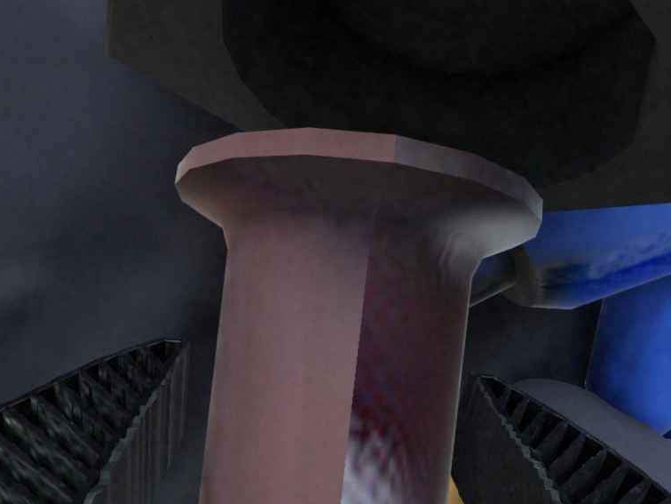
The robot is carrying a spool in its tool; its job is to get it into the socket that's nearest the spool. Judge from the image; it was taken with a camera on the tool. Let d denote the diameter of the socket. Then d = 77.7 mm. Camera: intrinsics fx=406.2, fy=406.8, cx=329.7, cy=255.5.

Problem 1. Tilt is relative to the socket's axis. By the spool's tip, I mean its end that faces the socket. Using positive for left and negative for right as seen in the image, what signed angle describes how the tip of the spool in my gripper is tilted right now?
11.1°

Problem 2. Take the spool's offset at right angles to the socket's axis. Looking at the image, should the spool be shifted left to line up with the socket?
No

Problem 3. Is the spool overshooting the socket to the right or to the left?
left

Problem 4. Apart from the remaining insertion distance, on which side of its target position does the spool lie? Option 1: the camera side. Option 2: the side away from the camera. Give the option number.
2

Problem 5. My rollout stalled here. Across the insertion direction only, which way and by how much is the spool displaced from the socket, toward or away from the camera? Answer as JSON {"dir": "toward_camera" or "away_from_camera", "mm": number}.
{"dir": "away_from_camera", "mm": 16.3}
